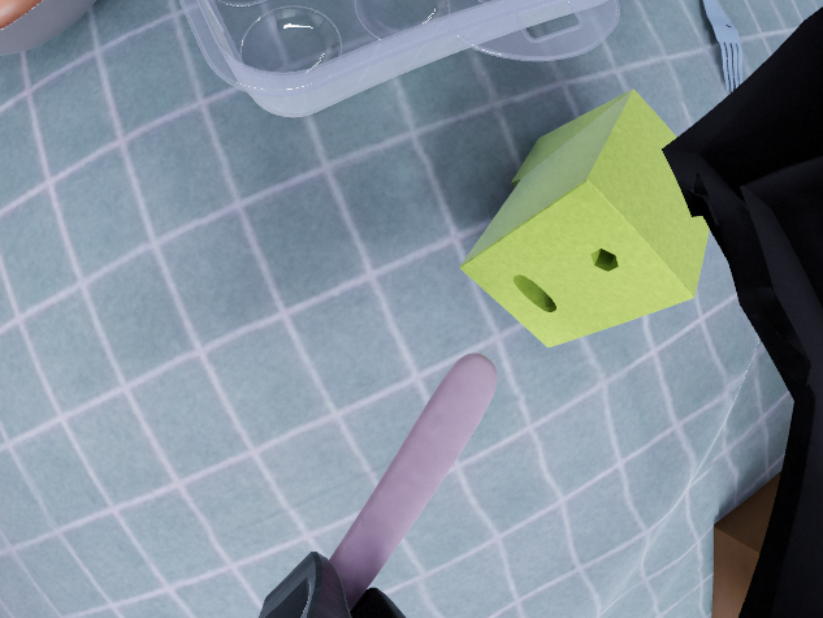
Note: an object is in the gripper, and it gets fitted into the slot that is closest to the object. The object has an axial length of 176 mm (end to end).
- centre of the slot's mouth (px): (535, 294)
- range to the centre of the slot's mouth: 16.2 cm
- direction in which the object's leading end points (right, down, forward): [0.52, -0.69, 0.50]

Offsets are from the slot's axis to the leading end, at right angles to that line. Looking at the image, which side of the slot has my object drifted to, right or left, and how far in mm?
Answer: Left, 3.1 mm
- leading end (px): (486, 358)

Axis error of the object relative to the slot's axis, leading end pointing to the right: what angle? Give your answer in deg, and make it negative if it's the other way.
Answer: 1

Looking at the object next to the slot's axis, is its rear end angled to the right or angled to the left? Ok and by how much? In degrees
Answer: 1 degree left
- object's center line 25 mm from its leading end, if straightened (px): (445, 425)
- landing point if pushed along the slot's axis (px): (526, 289)
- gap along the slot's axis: 29.4 mm
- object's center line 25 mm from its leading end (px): (444, 425)
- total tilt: 1 degree
